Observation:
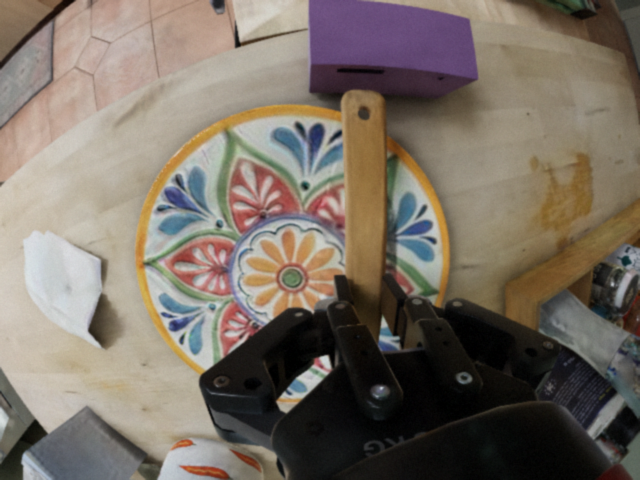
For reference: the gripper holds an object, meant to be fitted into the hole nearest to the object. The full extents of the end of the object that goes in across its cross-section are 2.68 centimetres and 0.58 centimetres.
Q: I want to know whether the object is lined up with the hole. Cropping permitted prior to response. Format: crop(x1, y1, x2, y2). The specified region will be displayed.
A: crop(240, 0, 470, 230)
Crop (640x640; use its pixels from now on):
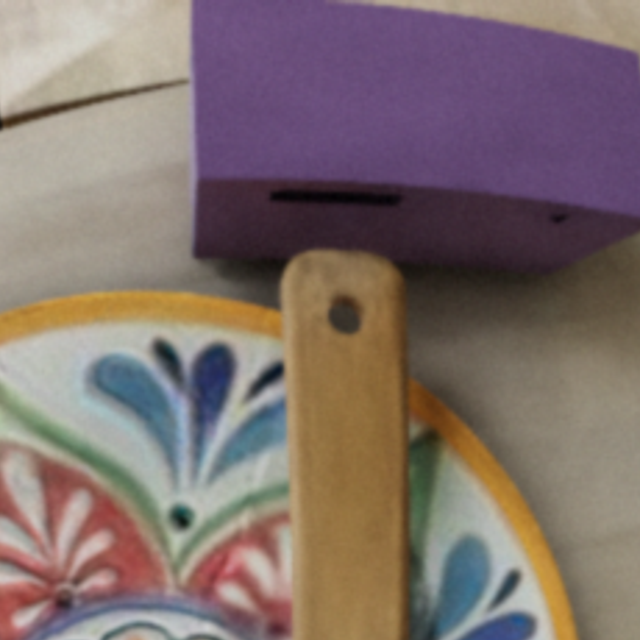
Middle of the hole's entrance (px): [336, 197]
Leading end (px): [341, 255]
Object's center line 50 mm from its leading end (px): [346, 477]
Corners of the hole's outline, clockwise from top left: [272, 189], [405, 195], [396, 206], [268, 201]
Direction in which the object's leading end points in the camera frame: [0.00, -0.99, -0.10]
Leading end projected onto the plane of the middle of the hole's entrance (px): [338, 201]
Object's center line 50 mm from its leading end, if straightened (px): [349, 479]

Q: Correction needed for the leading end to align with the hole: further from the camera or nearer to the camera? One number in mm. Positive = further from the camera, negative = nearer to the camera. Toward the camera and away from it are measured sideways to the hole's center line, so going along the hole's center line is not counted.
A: -3

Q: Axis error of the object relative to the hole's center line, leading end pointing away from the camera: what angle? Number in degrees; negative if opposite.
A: 8.4
